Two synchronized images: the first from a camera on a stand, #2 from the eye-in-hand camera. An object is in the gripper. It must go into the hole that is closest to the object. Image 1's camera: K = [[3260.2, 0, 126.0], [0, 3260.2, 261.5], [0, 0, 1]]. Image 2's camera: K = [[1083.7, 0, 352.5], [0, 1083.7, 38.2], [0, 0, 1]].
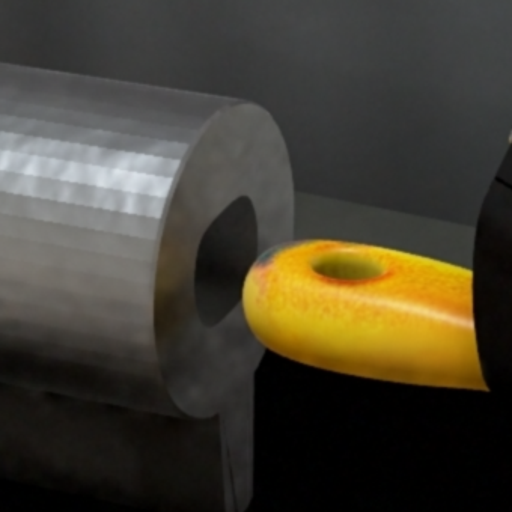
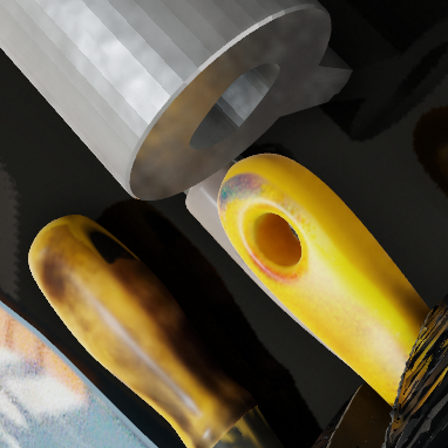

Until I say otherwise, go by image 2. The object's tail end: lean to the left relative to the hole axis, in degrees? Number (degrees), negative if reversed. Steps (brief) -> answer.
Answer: Leading end at (233, 165)
30 mm back along its center line: (348, 292)
If it were straight, that would be at (349, 290)
The difference has a component of 1.5 px to the left
At about 6.03 px/mm, that's 1.5 / 6.03 = 0.2 mm
Its tail end leans asin(0.2 / 30) = 0° that way
Final answer: 0

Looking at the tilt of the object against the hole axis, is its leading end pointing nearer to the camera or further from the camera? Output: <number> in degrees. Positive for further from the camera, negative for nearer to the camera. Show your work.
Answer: If it were straight, the object would be seen about 73° from end-on
It's seen about 74° from end-on
Its tail end leans 74 - 73 = 1° further from the camera, so its leading end points nearer to the camera
Final answer: -1

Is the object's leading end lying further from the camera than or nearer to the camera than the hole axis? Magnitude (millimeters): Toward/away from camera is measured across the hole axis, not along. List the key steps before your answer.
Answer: Image 2: leading end at (233, 165), hole at (235, 106)
Image 1: leading end at (245, 287), hole at (226, 261)
Let g be the gap along the axis, d the offset away from image 2's camera, and s the offset to the right in image 2
s ≈ -7.3 mm
In image 2 it looks 7.3 mm out along the axis: 0.94 g + 0.33 d + 0.01 s = 7.3
In image 1 it looks 3.1 mm across the axis (down is positive): 1.0 d - 0.06 s = 3.1
Solving: g = 6.9 mm, d = 2.7 mm
Final answer: 2.7 mm further
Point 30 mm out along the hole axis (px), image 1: (417, 295)
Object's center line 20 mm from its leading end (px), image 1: (373, 312)
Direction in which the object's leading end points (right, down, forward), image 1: [-0.88, -0.17, 0.45]
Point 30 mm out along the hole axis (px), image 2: (351, 228)
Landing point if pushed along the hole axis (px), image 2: (208, 138)
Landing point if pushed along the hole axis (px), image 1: (202, 279)

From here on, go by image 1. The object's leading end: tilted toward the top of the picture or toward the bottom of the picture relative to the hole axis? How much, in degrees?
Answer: 1° up

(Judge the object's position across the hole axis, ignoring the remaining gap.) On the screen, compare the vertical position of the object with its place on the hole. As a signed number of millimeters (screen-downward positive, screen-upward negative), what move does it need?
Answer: -3.2 mm
